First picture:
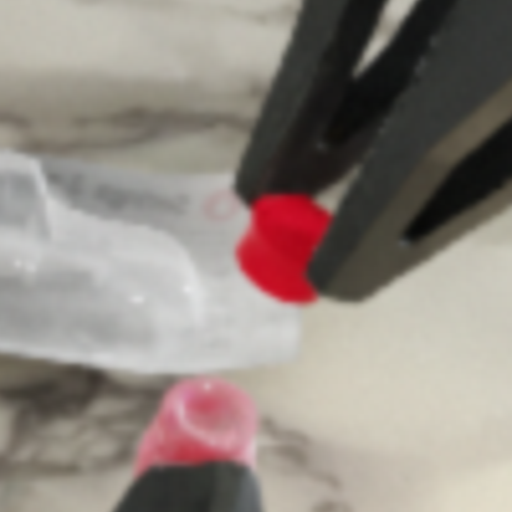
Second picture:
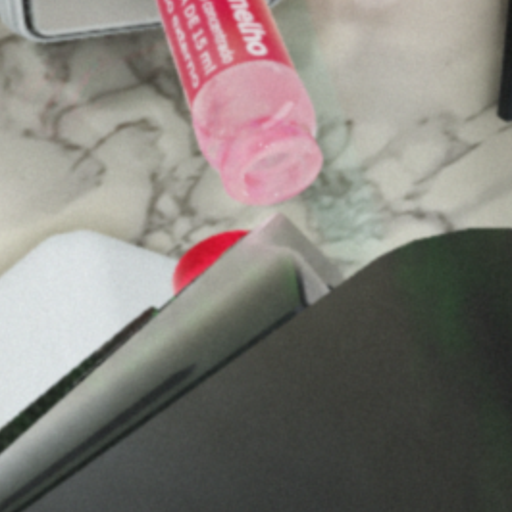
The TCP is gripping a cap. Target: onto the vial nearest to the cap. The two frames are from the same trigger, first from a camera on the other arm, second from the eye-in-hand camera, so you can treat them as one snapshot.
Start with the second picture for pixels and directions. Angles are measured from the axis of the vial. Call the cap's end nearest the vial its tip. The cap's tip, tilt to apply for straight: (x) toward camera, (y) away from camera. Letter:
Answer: x
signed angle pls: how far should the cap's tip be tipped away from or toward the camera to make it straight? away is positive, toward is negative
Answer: -15°
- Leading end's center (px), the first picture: (278, 270)
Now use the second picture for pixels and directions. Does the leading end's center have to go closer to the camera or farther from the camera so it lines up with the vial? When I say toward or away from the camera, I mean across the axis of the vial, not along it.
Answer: Farther
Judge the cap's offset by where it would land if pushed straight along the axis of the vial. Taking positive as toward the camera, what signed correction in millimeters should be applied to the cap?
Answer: -9 mm
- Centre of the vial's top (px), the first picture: (211, 409)
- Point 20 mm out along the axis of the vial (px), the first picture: (238, 312)
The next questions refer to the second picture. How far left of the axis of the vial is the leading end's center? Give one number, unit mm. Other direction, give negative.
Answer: +10
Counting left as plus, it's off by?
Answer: 10 mm
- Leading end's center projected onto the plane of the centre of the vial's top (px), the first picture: (251, 363)
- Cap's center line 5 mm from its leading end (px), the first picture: (292, 247)
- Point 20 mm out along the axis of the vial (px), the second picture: (315, 284)
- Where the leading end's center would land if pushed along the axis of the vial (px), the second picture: (197, 165)
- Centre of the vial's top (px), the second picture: (274, 175)
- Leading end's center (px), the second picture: (231, 275)
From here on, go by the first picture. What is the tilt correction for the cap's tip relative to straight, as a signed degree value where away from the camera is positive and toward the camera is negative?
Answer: +6°
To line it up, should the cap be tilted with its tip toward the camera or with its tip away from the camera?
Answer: Tilt it 6° with its tip away from the camera.
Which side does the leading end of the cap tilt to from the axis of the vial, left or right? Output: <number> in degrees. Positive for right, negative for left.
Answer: -14
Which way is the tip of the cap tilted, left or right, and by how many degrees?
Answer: Left, 14 degrees
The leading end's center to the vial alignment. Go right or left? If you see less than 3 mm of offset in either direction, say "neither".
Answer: Left
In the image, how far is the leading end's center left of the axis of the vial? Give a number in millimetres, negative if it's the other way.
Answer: -4
